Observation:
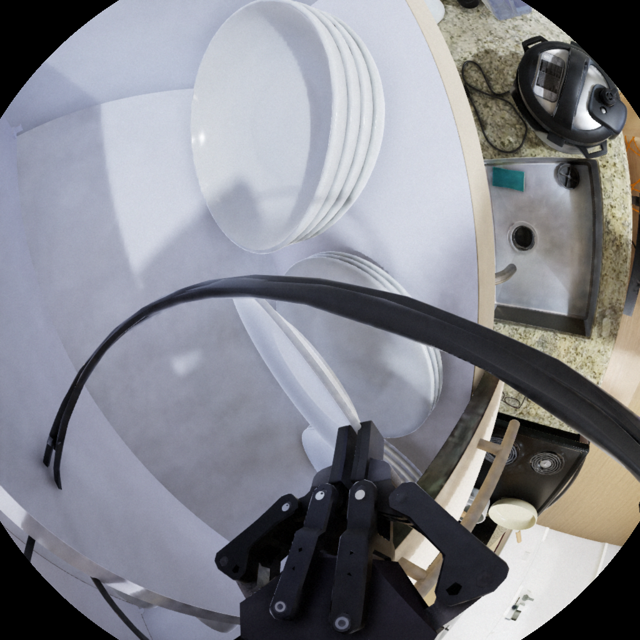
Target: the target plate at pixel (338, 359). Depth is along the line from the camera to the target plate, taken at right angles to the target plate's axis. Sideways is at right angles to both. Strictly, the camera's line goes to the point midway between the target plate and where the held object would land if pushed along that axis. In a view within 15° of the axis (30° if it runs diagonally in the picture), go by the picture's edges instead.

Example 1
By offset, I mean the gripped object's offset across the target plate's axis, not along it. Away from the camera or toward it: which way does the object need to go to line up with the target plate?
away

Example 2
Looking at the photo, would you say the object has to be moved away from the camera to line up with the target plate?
Yes

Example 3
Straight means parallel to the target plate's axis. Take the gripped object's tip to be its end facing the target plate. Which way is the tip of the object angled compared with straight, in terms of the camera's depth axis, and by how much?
Toward the camera, 14°

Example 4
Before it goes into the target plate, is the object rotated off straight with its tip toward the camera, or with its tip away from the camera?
It's rotated with its tip toward the camera.
